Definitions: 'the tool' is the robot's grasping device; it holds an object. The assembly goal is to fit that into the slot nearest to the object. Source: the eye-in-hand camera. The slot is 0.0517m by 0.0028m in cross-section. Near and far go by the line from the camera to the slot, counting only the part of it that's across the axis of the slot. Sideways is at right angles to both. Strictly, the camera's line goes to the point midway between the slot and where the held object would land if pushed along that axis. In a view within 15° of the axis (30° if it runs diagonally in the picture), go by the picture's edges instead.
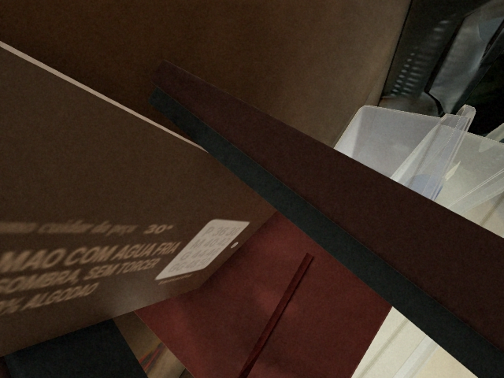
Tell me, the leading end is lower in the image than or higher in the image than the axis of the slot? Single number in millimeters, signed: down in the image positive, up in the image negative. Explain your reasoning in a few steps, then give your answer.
Leading end at (241, 243), slot at (273, 320)
Gap along the axis ≈ 3.2 mm
Pushed straight in, it lands at (245, 242)
Its miss has a component of 82.5 px up in the image
Scale that way ≈ 2.97 px/mm
Offset = 82.5 / 2.97 = 27.8 mm
=> -27.8
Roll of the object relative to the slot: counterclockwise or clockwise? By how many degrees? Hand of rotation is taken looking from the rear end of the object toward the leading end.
clockwise, 17 deg
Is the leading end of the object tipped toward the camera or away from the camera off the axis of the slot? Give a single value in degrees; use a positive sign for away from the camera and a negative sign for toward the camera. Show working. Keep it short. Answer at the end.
If it were straight, the object would be seen about 25° from end-on
It's seen about 26° from end-on
Its rear end leans 26 - 25 = 1° away from the camera, so its leading end points toward the camera
=> -1
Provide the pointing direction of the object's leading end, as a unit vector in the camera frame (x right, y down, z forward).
[0.40, 0.15, 0.90]
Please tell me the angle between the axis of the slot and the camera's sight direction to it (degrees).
25 deg
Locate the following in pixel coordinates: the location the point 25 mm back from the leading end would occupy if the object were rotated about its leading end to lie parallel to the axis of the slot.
(203, 246)
